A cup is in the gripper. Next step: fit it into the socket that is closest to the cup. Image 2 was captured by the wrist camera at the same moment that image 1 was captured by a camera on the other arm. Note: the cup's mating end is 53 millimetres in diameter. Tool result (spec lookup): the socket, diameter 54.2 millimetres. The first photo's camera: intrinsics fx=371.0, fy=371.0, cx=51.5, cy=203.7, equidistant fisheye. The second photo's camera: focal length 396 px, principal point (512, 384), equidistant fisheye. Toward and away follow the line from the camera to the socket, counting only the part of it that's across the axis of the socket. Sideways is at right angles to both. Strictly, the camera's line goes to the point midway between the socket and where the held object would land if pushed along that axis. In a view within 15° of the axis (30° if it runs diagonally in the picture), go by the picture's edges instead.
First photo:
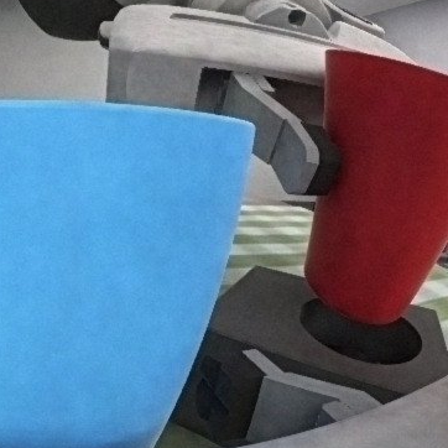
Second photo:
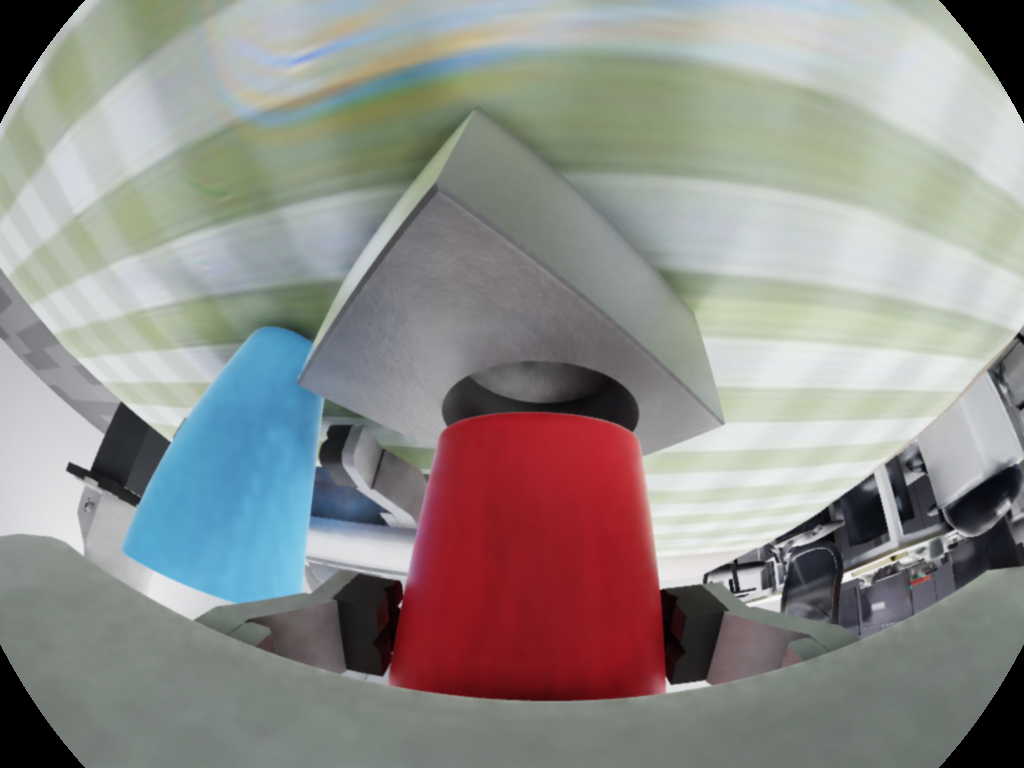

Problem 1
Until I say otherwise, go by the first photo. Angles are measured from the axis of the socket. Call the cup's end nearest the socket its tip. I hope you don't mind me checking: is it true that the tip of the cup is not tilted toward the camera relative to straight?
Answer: Yes
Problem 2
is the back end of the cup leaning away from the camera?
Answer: no
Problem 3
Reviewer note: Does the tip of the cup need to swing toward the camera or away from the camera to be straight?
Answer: The tip needs to swing 9° toward the camera.
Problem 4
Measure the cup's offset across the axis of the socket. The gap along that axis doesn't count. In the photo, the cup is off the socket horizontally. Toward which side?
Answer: The left side
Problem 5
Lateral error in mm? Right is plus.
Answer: -7.9 mm
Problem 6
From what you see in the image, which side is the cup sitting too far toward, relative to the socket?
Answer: The left
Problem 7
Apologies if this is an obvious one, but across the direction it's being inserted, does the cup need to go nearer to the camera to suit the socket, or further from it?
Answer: nearer
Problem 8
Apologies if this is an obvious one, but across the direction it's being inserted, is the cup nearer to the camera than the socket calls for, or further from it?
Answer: further
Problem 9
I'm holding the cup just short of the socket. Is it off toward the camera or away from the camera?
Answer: It's off away from the camera.
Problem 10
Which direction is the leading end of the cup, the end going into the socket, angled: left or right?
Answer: left
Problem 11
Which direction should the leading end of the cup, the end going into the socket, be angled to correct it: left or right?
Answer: right
